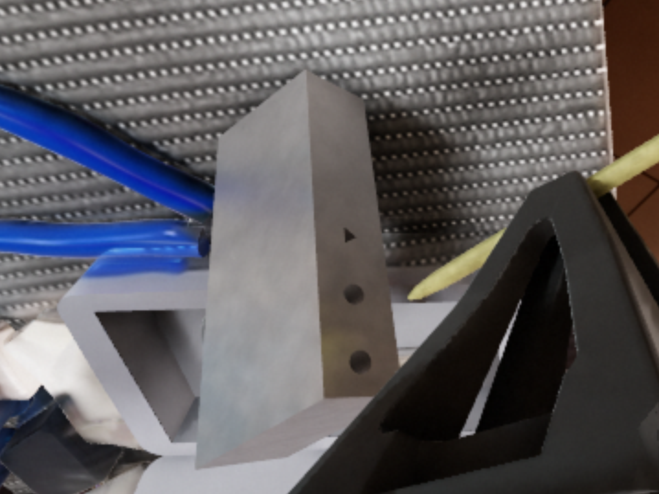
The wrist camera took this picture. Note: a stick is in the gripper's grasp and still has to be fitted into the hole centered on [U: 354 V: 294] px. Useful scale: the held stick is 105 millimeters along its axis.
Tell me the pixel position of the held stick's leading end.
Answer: (409, 297)

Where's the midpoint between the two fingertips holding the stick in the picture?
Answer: (569, 191)

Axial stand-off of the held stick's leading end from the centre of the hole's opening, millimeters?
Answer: 13 mm

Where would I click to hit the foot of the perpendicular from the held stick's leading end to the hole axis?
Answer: (389, 272)

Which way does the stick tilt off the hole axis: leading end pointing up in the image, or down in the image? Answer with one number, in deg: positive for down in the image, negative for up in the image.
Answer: 1

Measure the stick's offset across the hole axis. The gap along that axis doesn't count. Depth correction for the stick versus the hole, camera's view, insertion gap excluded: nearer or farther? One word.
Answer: nearer

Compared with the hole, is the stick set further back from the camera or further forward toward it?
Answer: Further back

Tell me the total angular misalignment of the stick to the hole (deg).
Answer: 1°
